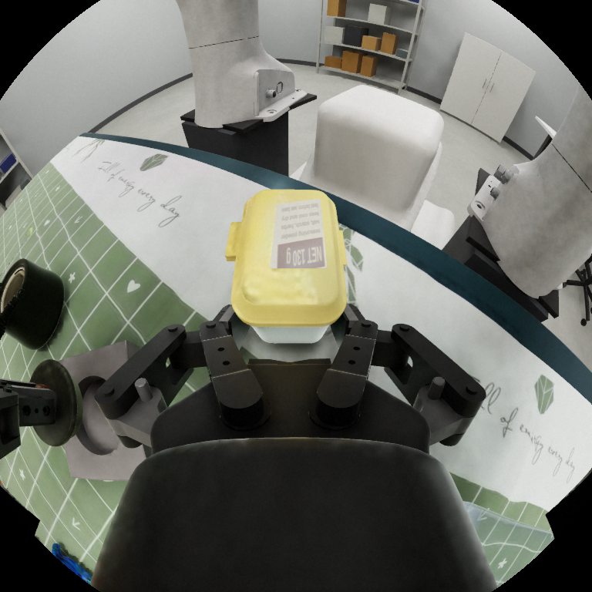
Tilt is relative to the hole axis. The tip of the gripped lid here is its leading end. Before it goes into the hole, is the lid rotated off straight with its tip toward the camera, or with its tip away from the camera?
It's rotated with its tip away from the camera.
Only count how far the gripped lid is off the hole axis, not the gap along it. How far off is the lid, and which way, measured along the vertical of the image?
5.8 mm toward the top
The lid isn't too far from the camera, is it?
Yes, it is.
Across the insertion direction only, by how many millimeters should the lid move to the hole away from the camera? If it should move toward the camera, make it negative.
-8.4 mm
